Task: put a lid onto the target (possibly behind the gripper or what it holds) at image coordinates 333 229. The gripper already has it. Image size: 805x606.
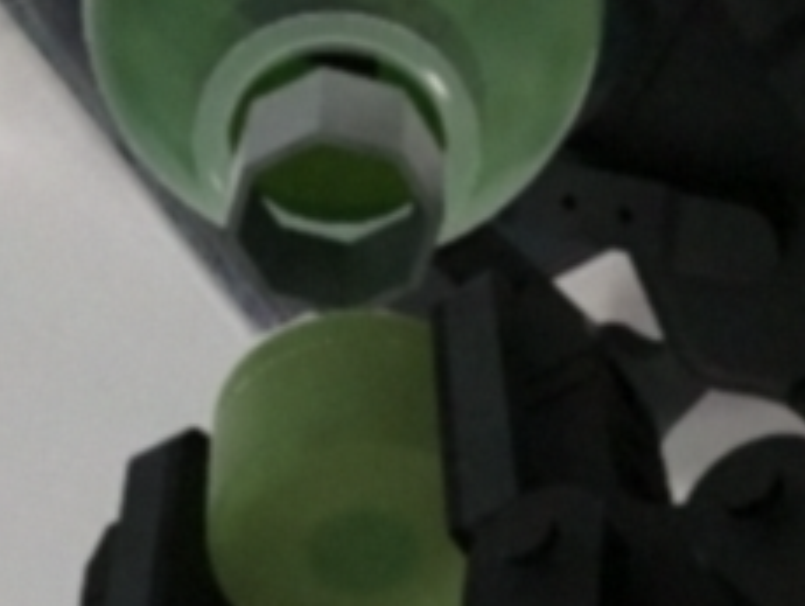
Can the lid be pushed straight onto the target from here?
Not yet. Shift the lid 4 mm left and 7 mm closer to the camera. Then guide it straight on.

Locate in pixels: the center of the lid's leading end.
(361, 432)

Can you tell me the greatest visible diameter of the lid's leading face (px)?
295

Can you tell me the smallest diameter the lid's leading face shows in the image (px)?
233

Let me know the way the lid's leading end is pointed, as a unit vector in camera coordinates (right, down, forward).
[-0.08, -0.59, 0.80]

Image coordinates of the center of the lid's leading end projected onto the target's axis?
(325, 372)

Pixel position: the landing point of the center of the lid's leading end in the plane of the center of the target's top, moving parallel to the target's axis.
(365, 285)
